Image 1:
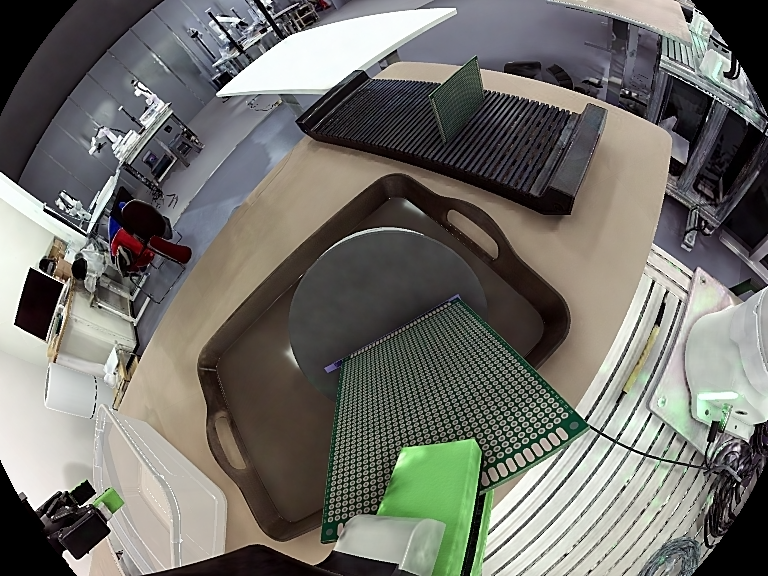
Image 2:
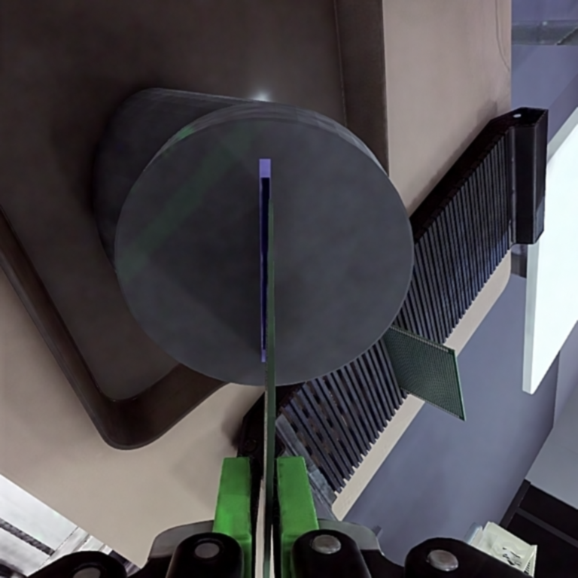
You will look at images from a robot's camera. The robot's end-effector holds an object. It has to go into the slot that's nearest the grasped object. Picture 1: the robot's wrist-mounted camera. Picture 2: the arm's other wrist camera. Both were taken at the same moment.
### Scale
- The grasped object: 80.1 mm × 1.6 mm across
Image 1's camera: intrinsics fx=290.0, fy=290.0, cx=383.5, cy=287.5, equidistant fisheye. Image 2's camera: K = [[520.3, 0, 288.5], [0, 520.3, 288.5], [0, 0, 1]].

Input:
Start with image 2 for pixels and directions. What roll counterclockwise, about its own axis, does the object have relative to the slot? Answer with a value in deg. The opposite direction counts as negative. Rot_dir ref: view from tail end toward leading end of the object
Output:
-1
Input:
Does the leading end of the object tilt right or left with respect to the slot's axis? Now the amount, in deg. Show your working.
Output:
Leading end at [268, 287]
50 mm back along its center line: [268, 358]
If it were straight, that would be at [267, 357]
The difference has a component of 1.1 px right
At about 2.88 px/mm, that's 1.1 / 2.88 = 0.4 mm
Its tail end leans asin(0.4 / 50) = 0° that way
Answer: 0°
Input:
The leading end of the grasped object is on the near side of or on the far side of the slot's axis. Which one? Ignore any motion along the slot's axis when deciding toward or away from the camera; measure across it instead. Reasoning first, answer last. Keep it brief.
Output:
Image 2: leading end at [268, 287], slot at [265, 271]
Image 1: leading end at [400, 329], slot at [390, 335]
Let g be the gap along the axis, d the offset away from image 2's camera, and s the offset to the right in image 2
s ≈ 1.4 mm
In image 2 it looks 6.9 mm out along the axis: 0.46 g + 0.89 d - 0.01 s = 6.9
In image 1 it looks -2.6 mm out along the axis: 0.42 g - 0.29 d - 0.86 s = -2.6
Solving: g = 1.5 mm, d = 7.0 mm
Answer: far side
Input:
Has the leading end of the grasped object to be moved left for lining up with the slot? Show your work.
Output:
Leading end at [268, 287], slot at [265, 271]
Gap along the axis ≈ 1.6 mm
Pushed straight in, it lands at [268, 285]
Its miss has a component of 3.4 px right
Scale that way ≈ 2.32 px/mm
Offset = 3.4 / 2.32 = 1.5 mm
Answer: yes
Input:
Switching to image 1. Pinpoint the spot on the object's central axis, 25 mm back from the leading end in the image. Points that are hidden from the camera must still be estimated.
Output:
[405, 347]
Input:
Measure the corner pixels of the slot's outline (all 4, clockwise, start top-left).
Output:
[333, 363], [448, 300], [450, 305], [336, 367]
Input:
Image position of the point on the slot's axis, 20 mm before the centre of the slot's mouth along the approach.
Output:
[393, 350]
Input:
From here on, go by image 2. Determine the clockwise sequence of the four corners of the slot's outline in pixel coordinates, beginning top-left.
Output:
[260, 177], [269, 177], [270, 349], [262, 349]
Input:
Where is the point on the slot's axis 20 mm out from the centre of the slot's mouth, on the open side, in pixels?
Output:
[264, 294]
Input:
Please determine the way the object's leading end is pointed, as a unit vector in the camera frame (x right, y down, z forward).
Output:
[-0.03, -0.50, 0.87]
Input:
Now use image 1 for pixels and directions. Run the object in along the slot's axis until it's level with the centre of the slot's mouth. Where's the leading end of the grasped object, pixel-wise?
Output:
[399, 328]
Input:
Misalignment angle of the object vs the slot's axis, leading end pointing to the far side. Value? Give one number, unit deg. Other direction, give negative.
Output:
+1
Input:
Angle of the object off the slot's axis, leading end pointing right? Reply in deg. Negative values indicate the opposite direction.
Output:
-1
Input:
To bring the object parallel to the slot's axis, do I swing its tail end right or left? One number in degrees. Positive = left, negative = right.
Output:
+1
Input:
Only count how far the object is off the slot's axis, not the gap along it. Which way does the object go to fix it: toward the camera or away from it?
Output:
Away from the camera, 3.3 mm.
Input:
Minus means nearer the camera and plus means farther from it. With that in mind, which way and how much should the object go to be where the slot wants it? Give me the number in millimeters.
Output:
+3.3 mm
